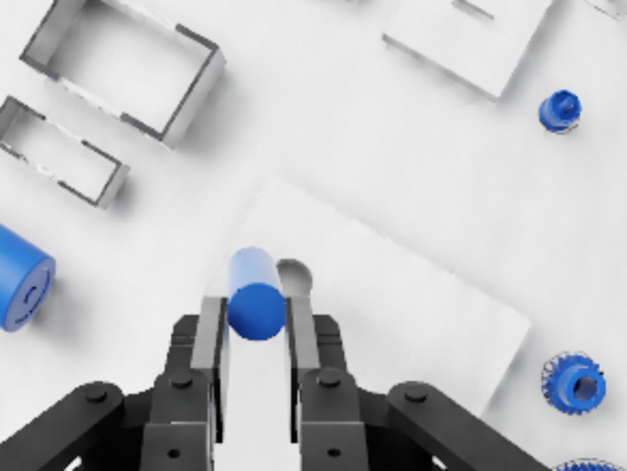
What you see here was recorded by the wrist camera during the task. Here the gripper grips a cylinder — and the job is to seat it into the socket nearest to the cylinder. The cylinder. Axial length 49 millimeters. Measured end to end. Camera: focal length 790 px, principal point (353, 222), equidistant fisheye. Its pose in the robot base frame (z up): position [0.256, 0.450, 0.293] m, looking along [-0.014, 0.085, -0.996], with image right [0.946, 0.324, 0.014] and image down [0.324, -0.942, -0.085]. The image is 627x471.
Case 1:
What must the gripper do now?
Swing the cylinder's tail end 8.1 deg left and 14.0 deg up in the image, pivoting on its leading end. Move the cylinder 10.5 mm right and 3.5 mm down in the image. Then guide it straight in.
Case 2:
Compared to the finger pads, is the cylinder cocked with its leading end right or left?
left
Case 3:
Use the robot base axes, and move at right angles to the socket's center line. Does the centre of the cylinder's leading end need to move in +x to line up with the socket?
yes
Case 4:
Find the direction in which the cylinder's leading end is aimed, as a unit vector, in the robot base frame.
[-0.21, 0.18, -0.96]
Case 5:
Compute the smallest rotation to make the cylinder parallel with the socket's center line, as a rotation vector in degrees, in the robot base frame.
[-11, -12, 0]
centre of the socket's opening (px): (288, 282)
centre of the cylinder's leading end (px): (251, 271)
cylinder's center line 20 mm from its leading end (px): (253, 286)
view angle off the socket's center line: 3.9 deg
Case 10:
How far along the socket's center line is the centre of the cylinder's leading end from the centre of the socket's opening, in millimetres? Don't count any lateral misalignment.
Unclear from nearly end-on: about 7 to 36 mm. A look from the side would help.
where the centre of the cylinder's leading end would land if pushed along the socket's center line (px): (258, 272)
